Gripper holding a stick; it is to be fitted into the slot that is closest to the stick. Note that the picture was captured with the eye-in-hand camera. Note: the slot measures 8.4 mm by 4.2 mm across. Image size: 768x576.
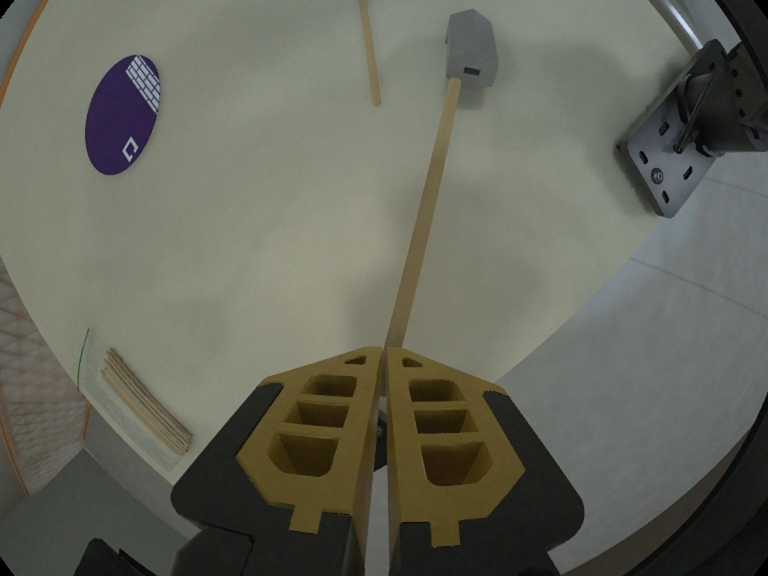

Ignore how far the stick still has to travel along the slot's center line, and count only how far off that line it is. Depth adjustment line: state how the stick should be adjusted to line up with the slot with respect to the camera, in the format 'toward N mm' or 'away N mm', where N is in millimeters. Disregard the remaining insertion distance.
away 6.3 mm
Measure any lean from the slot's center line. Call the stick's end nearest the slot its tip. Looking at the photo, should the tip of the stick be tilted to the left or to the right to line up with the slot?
To the left.
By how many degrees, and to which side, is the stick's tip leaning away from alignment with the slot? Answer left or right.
7 degrees, right
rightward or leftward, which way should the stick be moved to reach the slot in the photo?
rightward
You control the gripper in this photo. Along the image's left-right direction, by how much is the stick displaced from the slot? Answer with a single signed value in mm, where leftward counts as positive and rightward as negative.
+7.9 mm
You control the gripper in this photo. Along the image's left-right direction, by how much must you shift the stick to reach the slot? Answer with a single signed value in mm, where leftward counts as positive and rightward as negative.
-7.9 mm
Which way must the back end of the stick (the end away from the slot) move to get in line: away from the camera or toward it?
Toward it
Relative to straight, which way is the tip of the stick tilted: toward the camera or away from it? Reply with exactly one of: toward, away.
toward
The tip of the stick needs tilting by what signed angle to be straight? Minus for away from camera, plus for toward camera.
-2°
